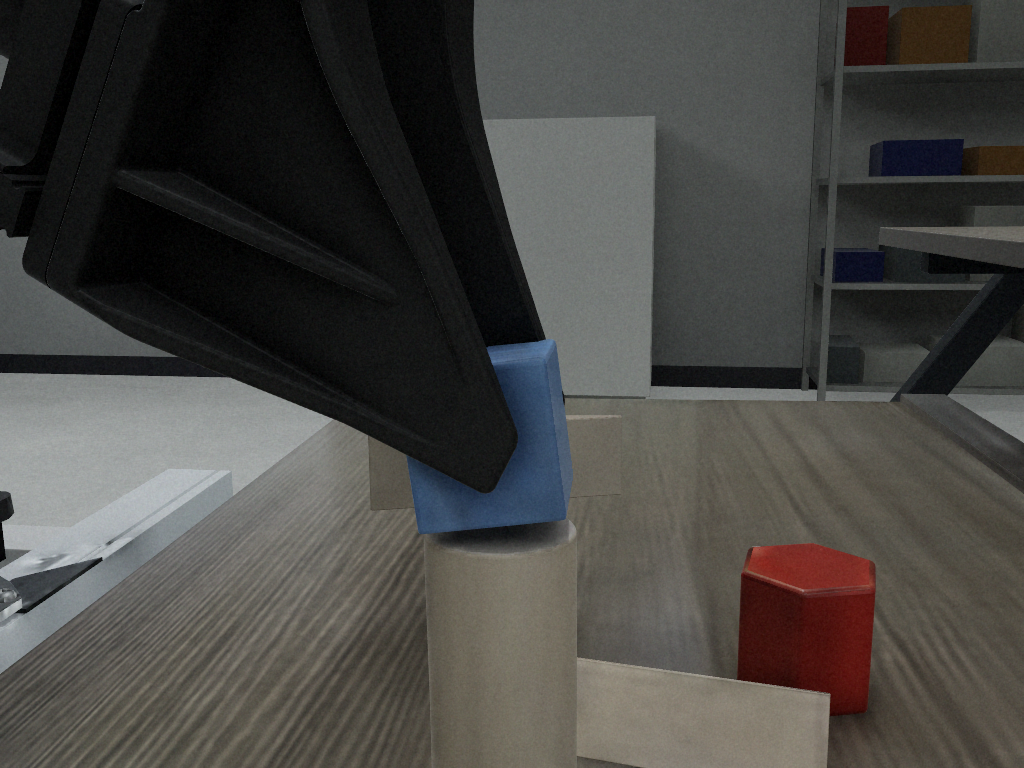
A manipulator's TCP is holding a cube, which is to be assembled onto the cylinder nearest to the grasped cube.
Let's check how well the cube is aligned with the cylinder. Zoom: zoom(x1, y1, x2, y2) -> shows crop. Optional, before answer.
zoom(360, 430, 610, 680)
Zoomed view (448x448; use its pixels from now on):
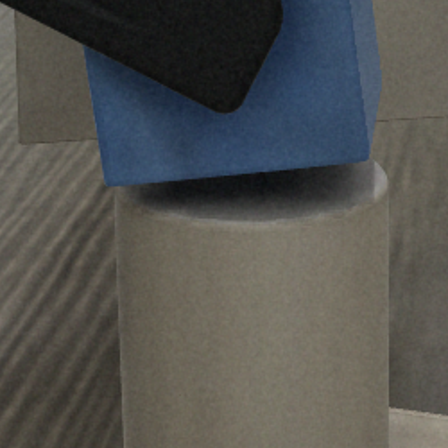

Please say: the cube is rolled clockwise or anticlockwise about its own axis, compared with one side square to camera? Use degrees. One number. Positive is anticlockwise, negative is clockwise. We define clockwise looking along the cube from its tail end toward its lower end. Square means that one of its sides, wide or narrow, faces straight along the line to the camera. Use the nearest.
-9.0

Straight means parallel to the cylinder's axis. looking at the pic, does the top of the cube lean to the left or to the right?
left

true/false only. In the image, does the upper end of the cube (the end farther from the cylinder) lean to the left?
true

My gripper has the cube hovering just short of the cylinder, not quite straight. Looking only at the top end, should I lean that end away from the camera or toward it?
Toward the camera.

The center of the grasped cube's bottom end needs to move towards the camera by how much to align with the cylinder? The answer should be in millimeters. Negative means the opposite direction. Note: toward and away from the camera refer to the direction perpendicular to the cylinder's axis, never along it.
+1
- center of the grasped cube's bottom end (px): (252, 133)
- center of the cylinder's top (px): (251, 172)
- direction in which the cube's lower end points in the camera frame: [0.13, 0.98, 0.15]
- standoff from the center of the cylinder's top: 4 mm
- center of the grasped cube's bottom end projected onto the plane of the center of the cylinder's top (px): (253, 170)
